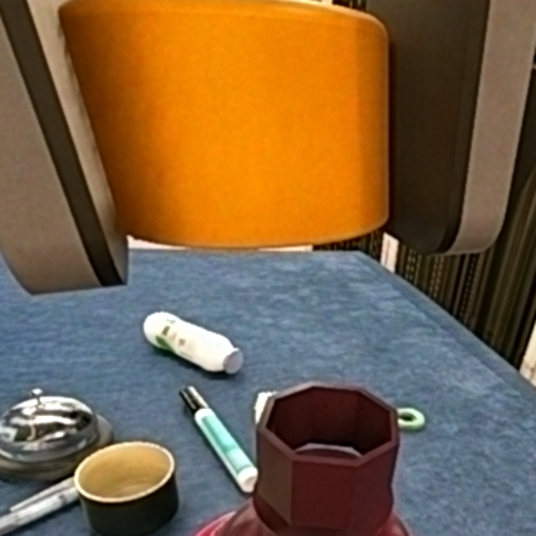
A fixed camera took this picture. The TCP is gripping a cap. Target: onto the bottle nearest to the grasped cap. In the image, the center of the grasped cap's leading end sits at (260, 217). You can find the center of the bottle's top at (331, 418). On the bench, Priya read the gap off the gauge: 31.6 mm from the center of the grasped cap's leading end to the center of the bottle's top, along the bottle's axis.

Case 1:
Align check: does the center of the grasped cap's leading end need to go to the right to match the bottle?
Yes
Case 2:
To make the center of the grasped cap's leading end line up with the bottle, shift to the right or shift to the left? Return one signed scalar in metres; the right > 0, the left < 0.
0.0108
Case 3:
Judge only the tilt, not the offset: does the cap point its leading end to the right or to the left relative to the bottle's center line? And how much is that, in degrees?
Right, 7.4 degrees
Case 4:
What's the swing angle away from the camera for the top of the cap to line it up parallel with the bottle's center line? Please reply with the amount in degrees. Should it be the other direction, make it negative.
-1.1
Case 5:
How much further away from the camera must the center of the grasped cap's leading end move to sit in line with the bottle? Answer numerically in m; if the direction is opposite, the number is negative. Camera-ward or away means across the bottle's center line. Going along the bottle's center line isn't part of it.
0.0041
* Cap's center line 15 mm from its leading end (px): (238, 55)
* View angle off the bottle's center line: 55.0 degrees
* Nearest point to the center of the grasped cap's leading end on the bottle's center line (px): (349, 221)
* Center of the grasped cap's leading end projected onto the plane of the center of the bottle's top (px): (263, 431)
